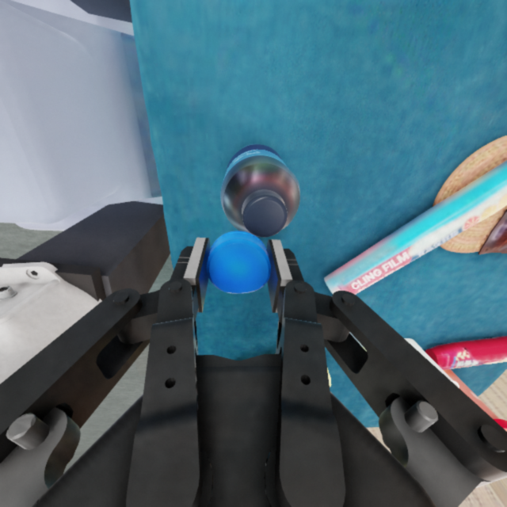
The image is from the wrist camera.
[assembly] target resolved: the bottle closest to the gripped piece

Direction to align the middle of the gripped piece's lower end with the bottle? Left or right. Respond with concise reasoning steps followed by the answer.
Leading end at (238, 259), bottle at (265, 218)
Gap along the axis ≈ 17.5 mm
Pushed straight on, it lands at (239, 244)
Its miss has a component of 28.3 px left
Scale that way ≈ 1.58 px/mm
Offset = 28.3 / 1.58 = 17.9 mm
Final answer: Right
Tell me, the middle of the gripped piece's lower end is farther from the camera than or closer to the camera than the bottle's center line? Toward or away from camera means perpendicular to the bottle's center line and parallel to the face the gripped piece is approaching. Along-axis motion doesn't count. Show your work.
Leading end at (238, 259), bottle at (265, 218)
Gap along the axis ≈ 17.5 mm
Pushed straight on, it lands at (239, 244)
Its miss has a component of 24.4 px farther from the camera
Scale that way ≈ 1.45 px/mm
Offset = 24.4 / 1.45 = 16.8 mm
Final answer: Farther
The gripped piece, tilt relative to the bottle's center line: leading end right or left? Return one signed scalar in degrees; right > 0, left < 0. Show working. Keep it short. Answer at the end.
Leading end at (238, 259)
10 mm back along its center line: (238, 266)
If it were straight, that would be at (238, 268)
The difference has a component of 0.5 px right
At about 1.85 px/mm, that's 0.5 / 1.85 = 0.3 mm
Its back end leans asin(0.3 / 10) = 2° that way, so its leading end points left
Final answer: -2
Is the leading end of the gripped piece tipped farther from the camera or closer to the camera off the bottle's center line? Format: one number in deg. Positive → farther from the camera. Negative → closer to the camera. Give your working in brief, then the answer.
If it were straight, the gripped piece would be seen about 32° from end-on
It's seen about 24° from end-on
Its back end leans 32 - 24 = 8° closer to the camera, so its leading end points farther from the camera
Final answer: 8
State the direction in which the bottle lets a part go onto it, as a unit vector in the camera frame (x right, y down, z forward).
[-0.04, -0.50, 0.86]
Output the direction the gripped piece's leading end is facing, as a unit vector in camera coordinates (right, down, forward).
[-0.06, -0.38, 0.92]
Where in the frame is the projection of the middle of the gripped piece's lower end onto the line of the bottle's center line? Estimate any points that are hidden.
(268, 230)
